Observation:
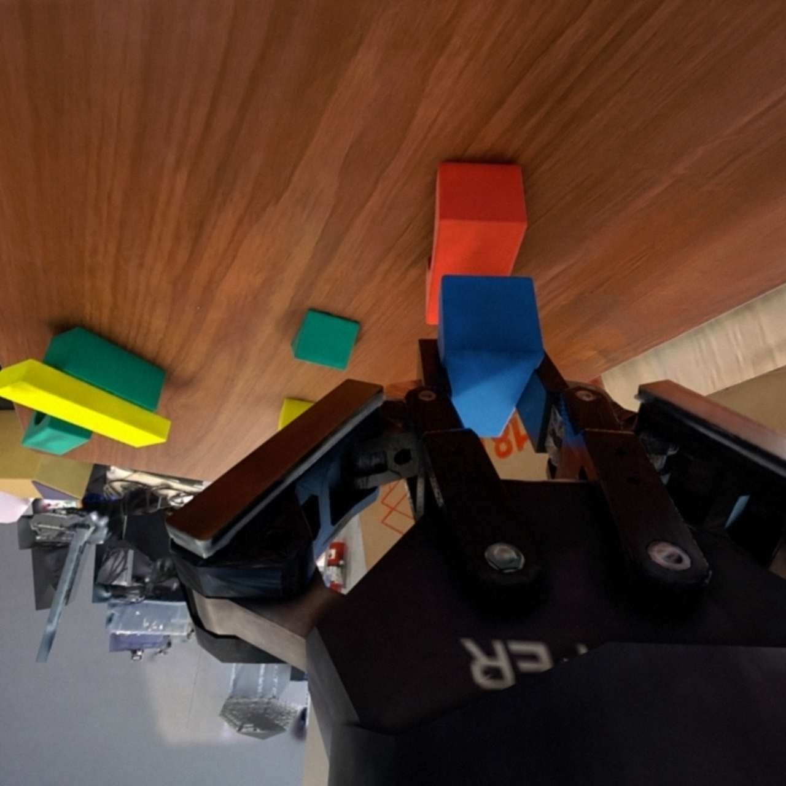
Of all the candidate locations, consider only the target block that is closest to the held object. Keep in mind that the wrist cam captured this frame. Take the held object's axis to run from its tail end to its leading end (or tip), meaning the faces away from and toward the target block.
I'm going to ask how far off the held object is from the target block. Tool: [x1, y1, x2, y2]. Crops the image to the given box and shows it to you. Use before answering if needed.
[330, 170, 600, 440]
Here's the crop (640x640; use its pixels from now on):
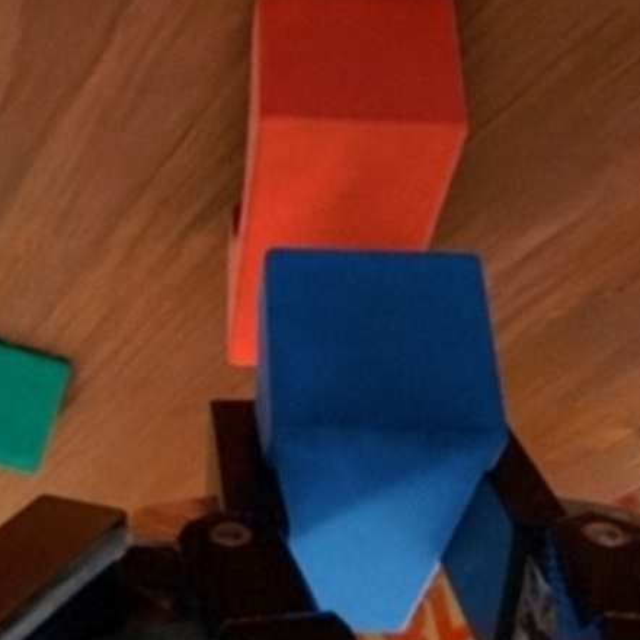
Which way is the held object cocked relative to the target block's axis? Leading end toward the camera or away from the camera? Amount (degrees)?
away, 1 degree
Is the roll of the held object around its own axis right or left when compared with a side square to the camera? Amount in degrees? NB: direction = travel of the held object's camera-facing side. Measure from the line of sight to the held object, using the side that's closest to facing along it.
right, 12 degrees
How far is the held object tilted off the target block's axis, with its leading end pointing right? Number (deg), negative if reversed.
-1
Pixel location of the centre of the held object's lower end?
[336, 379]
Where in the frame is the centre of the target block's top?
[331, 264]
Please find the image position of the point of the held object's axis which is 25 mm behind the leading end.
[346, 523]
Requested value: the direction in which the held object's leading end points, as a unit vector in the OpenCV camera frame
[0.01, -0.88, 0.47]
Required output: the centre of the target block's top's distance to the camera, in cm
19.6 cm
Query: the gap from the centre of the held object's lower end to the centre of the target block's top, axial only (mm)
22.4 mm
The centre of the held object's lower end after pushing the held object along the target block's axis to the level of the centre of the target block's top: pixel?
[331, 263]
